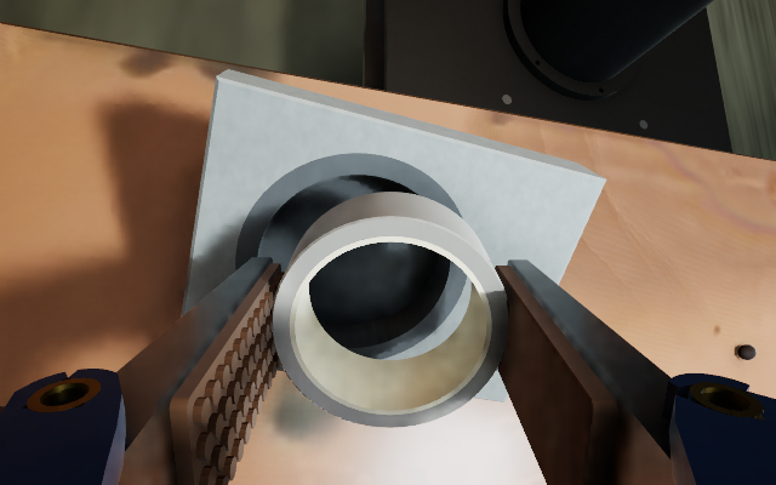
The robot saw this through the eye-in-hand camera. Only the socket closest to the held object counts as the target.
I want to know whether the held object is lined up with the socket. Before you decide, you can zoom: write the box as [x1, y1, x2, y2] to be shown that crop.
[160, 30, 590, 460]
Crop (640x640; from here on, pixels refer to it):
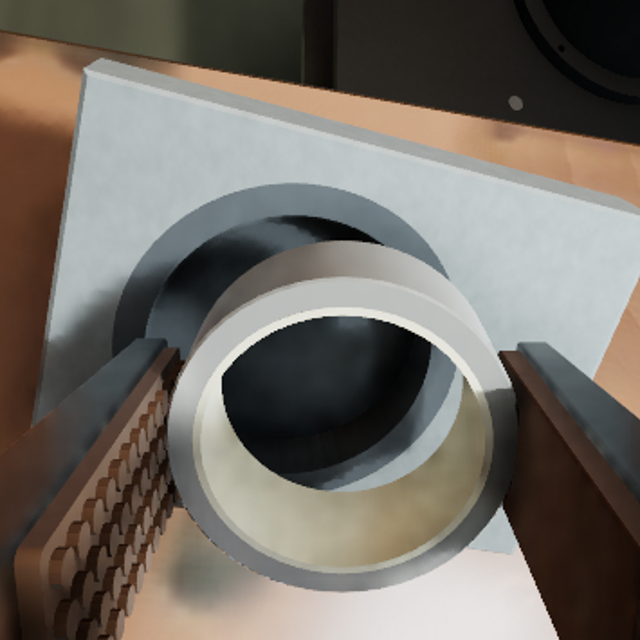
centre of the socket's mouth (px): [291, 354]
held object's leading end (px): [341, 387]
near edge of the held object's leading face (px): [313, 242]
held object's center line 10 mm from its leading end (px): [342, 418]
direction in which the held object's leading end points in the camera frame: [0.00, -0.34, 0.94]
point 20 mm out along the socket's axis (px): [302, 419]
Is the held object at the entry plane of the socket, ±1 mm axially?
no
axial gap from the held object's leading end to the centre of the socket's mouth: 1.10 cm
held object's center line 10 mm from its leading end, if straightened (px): [351, 423]
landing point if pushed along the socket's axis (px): [333, 354]
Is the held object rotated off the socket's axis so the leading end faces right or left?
right
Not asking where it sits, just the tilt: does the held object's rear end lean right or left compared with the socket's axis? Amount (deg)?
6° left
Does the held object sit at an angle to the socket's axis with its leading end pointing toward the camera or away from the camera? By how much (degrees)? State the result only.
5° away
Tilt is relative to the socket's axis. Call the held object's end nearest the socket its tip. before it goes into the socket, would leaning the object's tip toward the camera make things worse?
no
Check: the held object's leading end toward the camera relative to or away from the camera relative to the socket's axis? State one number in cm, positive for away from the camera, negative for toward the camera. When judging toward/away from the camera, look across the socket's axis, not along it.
0.17
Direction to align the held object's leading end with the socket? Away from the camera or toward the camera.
toward
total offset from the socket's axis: 0.68 cm
